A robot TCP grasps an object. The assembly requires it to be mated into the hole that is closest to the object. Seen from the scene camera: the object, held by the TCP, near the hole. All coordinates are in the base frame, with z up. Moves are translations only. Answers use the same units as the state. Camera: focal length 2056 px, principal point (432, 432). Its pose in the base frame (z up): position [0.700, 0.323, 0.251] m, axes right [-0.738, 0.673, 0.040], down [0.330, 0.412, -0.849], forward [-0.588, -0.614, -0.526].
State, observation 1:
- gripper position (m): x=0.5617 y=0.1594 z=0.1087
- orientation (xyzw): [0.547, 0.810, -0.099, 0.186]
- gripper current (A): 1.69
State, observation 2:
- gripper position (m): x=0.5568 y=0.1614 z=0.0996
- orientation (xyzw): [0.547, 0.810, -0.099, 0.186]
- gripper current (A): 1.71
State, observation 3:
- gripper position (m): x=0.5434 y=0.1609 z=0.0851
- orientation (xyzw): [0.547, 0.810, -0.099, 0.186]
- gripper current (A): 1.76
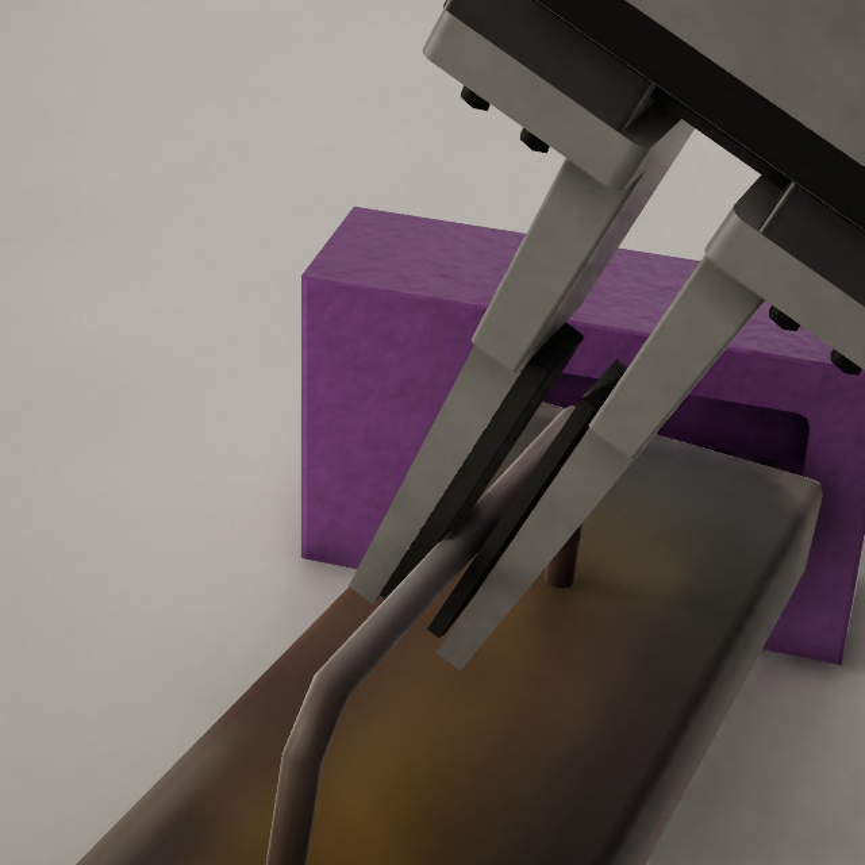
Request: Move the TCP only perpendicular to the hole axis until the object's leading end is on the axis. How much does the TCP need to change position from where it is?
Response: x=0.0031 y=-0.0051 z=0.0047
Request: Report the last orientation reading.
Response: [0.547, 0.810, -0.099, 0.186]
